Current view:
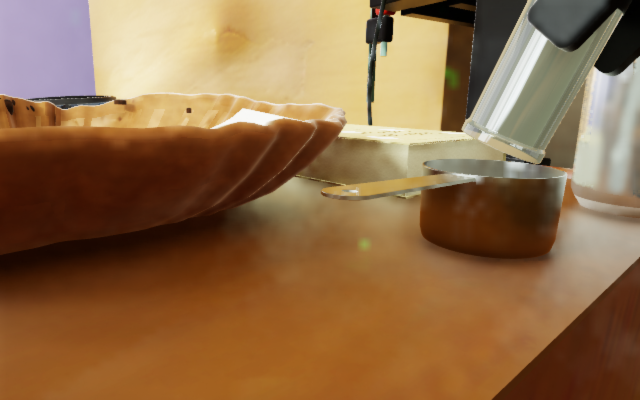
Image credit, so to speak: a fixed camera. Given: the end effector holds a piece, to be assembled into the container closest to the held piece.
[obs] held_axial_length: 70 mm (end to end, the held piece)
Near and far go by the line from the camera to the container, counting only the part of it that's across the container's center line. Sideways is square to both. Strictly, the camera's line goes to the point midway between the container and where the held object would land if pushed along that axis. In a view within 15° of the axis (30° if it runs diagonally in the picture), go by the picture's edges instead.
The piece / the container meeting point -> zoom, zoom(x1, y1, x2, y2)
zoom(350, 20, 640, 310)
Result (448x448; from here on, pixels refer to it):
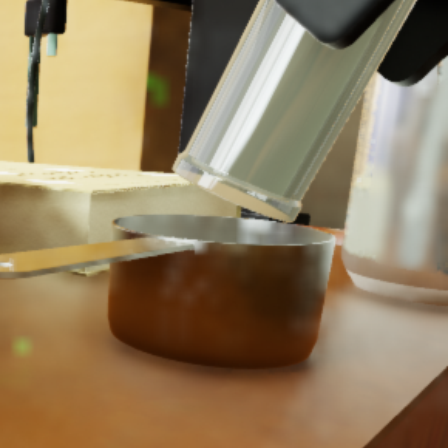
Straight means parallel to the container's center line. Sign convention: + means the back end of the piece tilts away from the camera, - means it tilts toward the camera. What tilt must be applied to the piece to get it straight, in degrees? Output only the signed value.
+2
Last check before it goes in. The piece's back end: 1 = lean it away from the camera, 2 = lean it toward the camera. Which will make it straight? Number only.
1
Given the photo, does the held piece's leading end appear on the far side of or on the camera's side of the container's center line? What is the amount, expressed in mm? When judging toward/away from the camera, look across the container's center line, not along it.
Unclear from this view: probably between 0.0 mm and 14.0 mm to the far side. A closer look or another angle would help.
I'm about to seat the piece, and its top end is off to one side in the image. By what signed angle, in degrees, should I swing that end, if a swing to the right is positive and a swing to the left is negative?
-21°
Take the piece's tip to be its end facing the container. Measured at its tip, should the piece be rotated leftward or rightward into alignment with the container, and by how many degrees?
Rightward, 21°
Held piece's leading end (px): (231, 194)
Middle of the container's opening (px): (217, 227)
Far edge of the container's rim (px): (219, 216)
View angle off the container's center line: 83°
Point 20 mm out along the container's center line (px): (226, 149)
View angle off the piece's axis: 84°
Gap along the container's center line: 8.7 mm
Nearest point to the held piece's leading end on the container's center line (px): (221, 194)
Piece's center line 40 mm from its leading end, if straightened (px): (249, 32)
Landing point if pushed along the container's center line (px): (227, 227)
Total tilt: 21°
